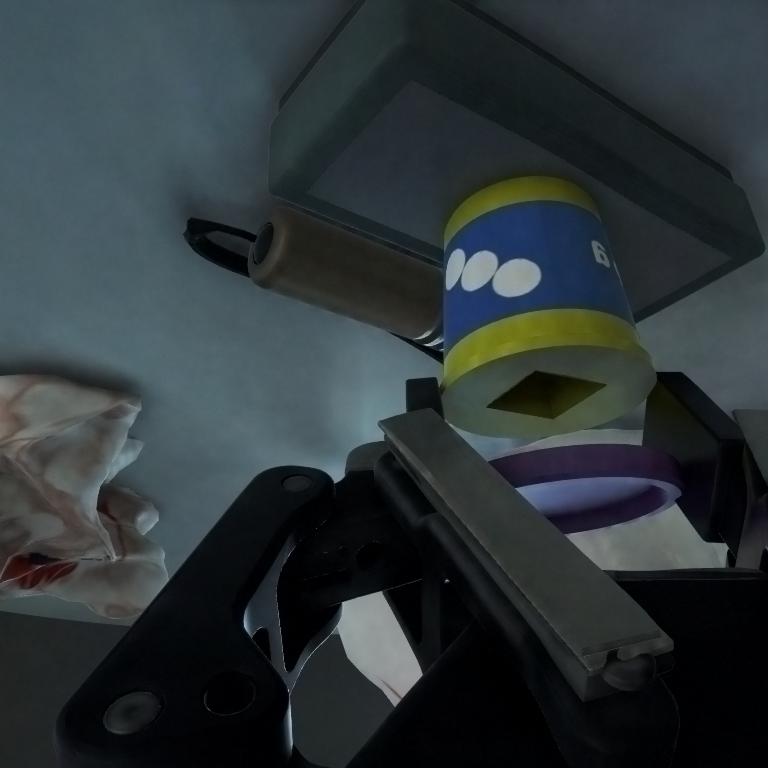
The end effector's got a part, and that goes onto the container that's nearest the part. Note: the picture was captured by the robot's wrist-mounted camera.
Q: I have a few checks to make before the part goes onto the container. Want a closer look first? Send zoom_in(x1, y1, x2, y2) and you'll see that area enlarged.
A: zoom_in(378, 300, 768, 690)
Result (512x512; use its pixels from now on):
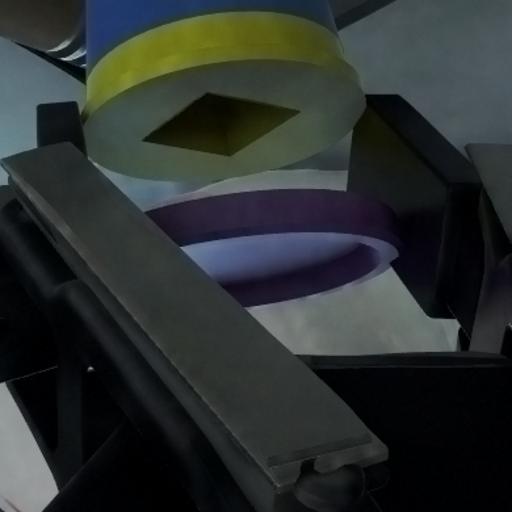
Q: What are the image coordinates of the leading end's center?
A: [229, 242]
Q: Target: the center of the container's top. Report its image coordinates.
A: [219, 128]
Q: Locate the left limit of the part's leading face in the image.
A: [73, 263]
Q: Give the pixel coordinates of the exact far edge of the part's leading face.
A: [235, 279]
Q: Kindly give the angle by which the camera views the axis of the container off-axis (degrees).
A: 66
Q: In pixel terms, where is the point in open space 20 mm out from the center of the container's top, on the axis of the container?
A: [236, 239]
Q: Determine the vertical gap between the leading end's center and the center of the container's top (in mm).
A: 20.1
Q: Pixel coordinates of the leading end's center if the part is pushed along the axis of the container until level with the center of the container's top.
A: [213, 130]
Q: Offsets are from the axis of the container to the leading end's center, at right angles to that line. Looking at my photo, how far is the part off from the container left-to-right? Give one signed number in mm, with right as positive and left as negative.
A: -1.1 mm
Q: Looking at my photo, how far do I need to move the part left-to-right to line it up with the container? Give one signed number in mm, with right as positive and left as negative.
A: +1.1 mm
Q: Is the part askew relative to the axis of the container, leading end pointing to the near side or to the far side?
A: near side
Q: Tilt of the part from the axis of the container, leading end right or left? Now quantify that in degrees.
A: 1° left
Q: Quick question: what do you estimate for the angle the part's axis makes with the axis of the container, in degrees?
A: 3
